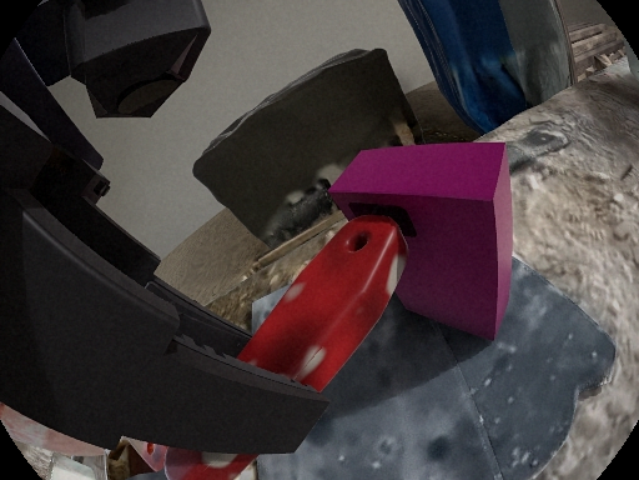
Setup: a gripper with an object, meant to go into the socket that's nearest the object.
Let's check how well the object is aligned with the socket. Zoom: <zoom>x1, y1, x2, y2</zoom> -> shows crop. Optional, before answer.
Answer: <zoom>230, 170, 470, 410</zoom>
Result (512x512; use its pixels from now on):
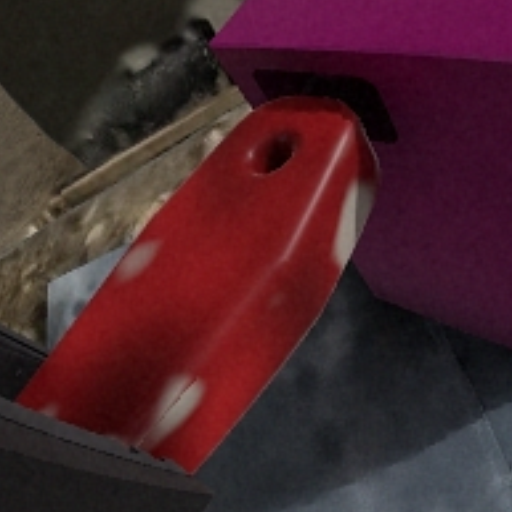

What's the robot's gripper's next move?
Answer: Tilt the object's rear end 3° farther from the camera, pivoting on its leading end. Turn it 3° clockwise, as seen from its rear end. Shift the object 2 mm left and 1 mm farther from the camera. Then guide it straight in.
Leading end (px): (330, 120)
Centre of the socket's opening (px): (322, 104)
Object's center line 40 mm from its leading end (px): (165, 350)
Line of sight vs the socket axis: 60°
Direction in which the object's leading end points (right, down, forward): [0.59, -0.72, 0.36]
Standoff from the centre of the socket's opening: 2 mm
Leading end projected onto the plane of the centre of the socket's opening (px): (337, 109)
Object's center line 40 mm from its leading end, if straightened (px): (172, 356)
